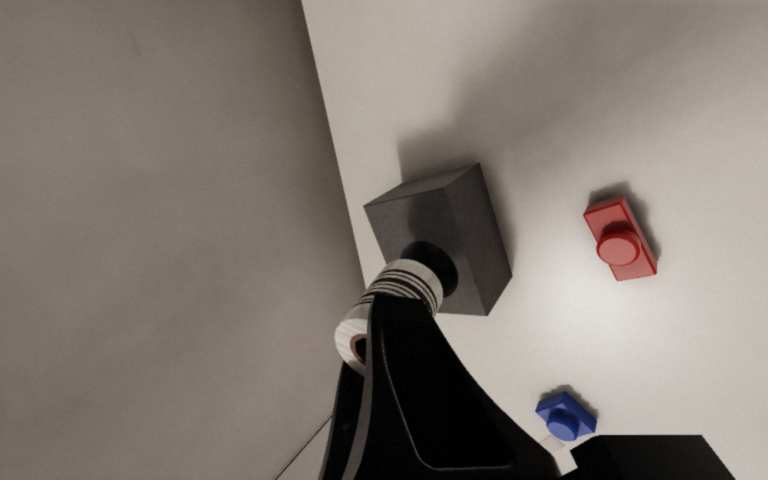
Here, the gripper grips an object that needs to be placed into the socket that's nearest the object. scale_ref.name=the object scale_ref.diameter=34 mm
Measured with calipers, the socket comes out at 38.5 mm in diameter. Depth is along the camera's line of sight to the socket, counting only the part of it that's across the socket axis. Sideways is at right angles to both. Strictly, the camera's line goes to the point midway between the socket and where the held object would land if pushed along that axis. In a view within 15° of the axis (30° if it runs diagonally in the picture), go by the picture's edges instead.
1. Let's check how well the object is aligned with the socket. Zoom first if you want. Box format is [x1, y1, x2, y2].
[370, 160, 540, 330]
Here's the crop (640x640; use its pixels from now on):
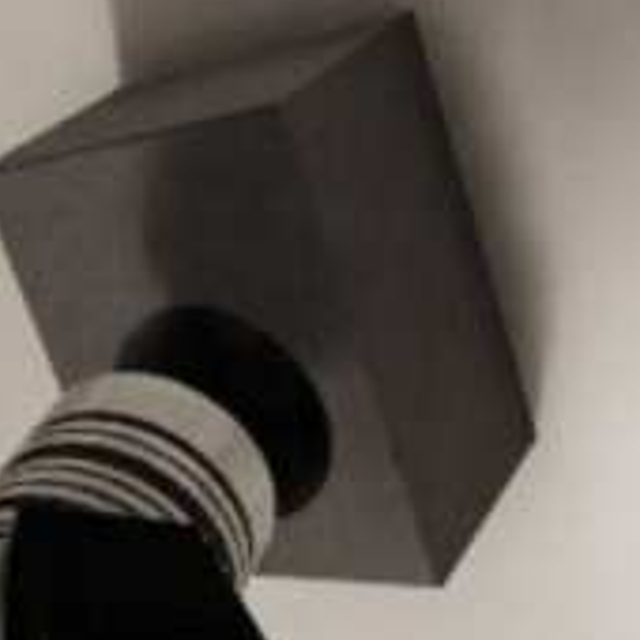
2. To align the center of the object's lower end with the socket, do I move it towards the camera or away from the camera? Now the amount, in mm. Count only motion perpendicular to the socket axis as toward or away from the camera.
away, 9.8 mm
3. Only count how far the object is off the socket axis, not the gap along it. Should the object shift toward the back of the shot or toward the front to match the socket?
Toward the back
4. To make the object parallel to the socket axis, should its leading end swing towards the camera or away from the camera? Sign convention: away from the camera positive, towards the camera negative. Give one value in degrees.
-8
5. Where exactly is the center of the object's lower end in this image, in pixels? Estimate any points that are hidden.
[152, 481]
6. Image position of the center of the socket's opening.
[217, 416]
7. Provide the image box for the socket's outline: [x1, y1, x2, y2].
[114, 305, 331, 521]
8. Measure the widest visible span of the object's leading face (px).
254 px
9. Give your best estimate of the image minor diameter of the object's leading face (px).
190 px
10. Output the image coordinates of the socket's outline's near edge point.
[284, 348]
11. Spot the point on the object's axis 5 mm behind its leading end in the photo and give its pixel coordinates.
[139, 502]
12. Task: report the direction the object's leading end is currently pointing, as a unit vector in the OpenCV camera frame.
[0.41, -0.45, 0.79]
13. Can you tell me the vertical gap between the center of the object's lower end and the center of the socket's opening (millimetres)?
27.7 mm
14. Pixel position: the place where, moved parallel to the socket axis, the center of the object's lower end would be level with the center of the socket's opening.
[250, 383]
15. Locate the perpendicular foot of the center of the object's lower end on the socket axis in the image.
[120, 514]
